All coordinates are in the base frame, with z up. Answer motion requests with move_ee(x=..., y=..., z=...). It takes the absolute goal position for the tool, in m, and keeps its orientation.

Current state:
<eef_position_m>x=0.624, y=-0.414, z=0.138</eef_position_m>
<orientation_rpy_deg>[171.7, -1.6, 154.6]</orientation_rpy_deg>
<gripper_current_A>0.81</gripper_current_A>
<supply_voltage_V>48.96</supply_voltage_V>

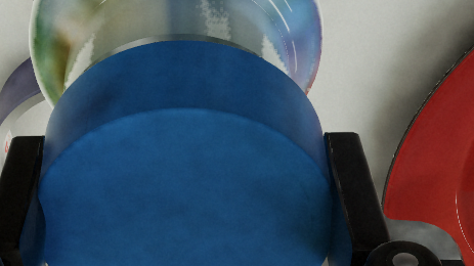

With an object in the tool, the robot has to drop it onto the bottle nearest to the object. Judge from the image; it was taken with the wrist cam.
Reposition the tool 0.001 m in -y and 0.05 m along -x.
move_ee(x=0.574, y=-0.415, z=0.138)
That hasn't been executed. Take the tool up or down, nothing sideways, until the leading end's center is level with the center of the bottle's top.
move_ee(x=0.624, y=-0.414, z=0.131)
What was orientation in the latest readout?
[171.7, -1.6, 154.6]
